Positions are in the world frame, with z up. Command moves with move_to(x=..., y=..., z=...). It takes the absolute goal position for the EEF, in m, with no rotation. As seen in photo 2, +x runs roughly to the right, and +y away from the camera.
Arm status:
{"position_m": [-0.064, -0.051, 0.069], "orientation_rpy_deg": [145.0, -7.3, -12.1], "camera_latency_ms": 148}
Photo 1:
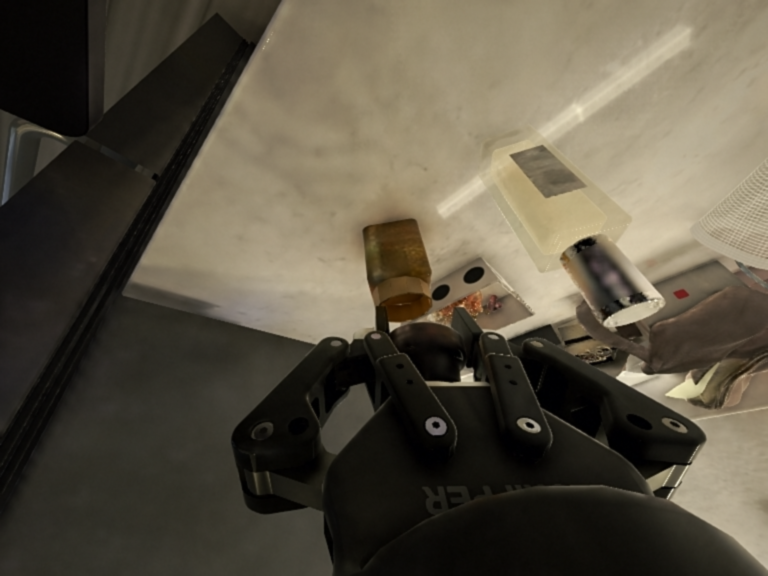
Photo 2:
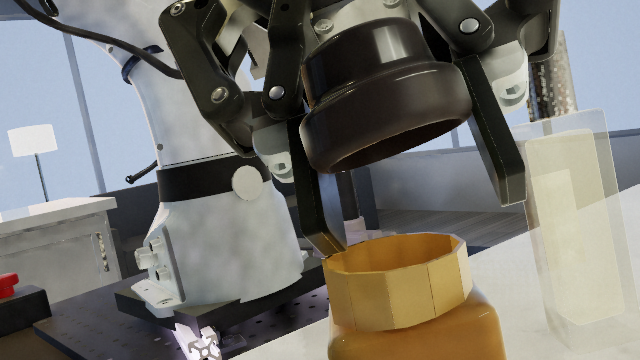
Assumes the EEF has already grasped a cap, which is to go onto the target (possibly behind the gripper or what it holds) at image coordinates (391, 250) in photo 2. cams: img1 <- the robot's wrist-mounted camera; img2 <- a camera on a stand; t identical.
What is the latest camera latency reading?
148 ms

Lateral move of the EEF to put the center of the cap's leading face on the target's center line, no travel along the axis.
move_to(x=-0.070, y=-0.055, z=0.069)

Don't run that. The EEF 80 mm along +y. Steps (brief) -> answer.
Now at [-0.064, -0.051, 0.069]
Move by [0.000, 0.080, 0.000]
x: -0.064 + 0.000 = -0.064
y: -0.051 + 0.080 = 0.029
z: 0.069 + 0.000 = 0.069
Answer: move_to(x=-0.064, y=0.029, z=0.069)
